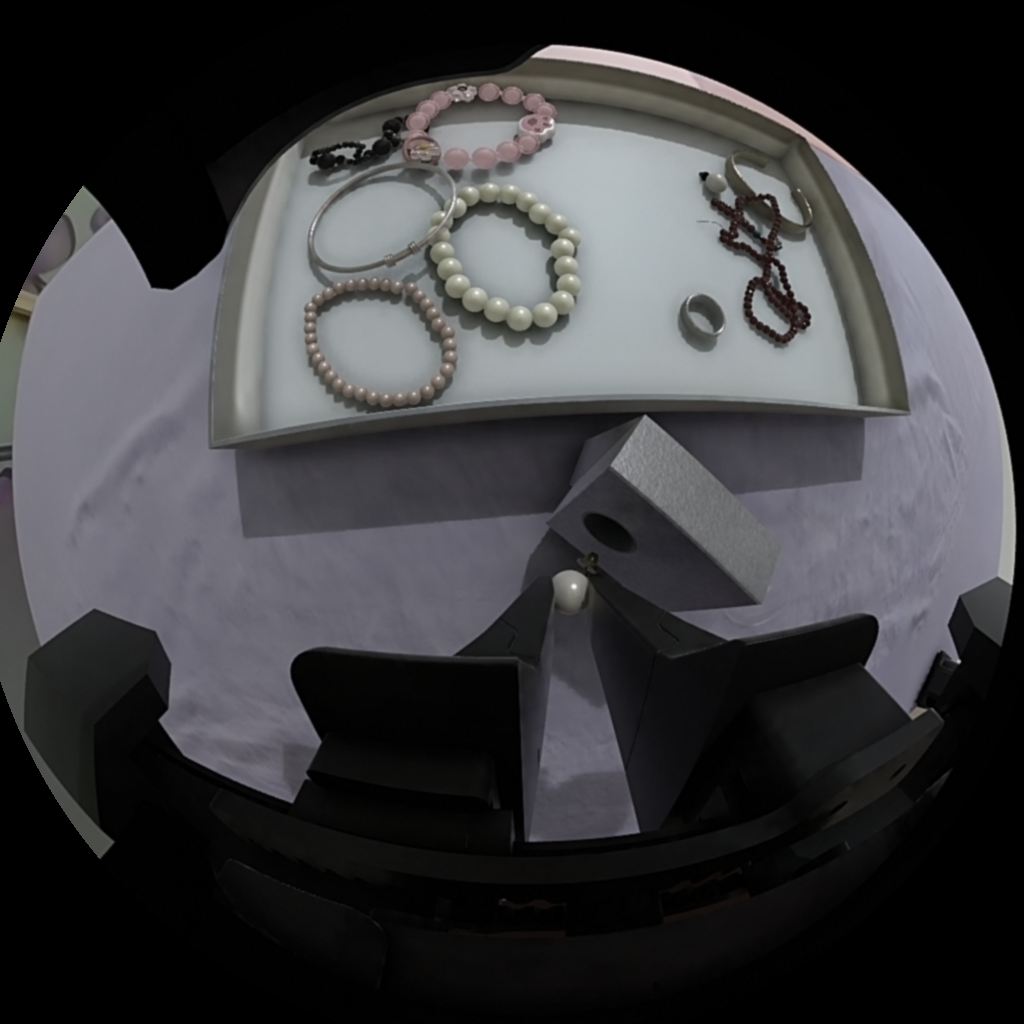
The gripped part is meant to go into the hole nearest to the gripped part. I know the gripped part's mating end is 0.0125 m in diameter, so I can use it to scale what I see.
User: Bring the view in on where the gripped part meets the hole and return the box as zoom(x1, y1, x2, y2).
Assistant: zoom(520, 470, 700, 650)
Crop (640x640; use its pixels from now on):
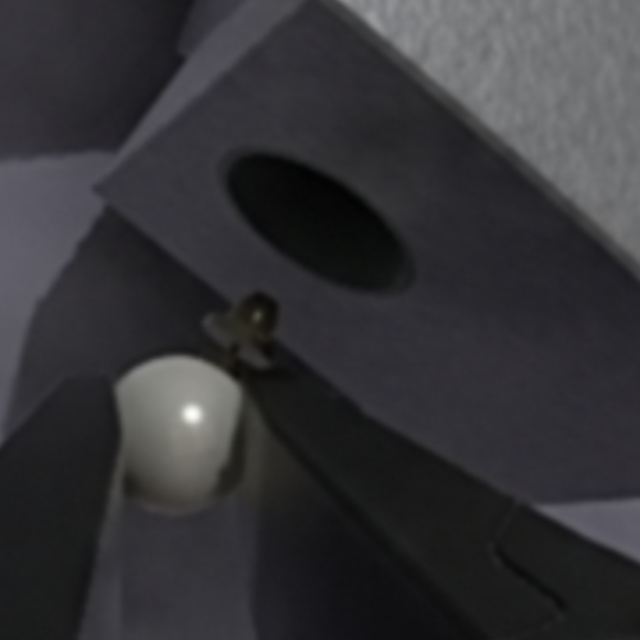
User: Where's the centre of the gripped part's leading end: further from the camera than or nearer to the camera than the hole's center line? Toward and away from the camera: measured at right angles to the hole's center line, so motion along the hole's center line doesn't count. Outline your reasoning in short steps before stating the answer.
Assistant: Leading end at [268, 297], hole at [314, 224]
Gap along the axis ≈ 5.0 mm
Pushed straight in, it lands at [298, 251]
Its miss has a component of 31.4 px further from the camera
Scale that way ≈ 5.01 px/mm
Offset = 31.4 / 5.01 = 6.3 mm
Final answer: further
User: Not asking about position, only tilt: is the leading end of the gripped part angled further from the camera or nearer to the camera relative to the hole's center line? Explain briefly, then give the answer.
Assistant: Leading end at [268, 297]
20 mm back along its center line: [135, 495]
If it were straight, that would be at [135, 491]
The difference has a component of 5.9 px further from the camera
At about 2.47 px/mm, that's 5.9 / 2.47 = 2.4 mm
Its rear end leans asin(2.4 / 20) = 7° that way, so its leading end points nearer to the camera
Final answer: nearer
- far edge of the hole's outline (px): [291, 259]
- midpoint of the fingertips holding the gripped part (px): [159, 430]
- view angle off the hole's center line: 65°
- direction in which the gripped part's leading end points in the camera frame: [0.58, -0.78, 0.22]
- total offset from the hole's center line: 6.3 mm
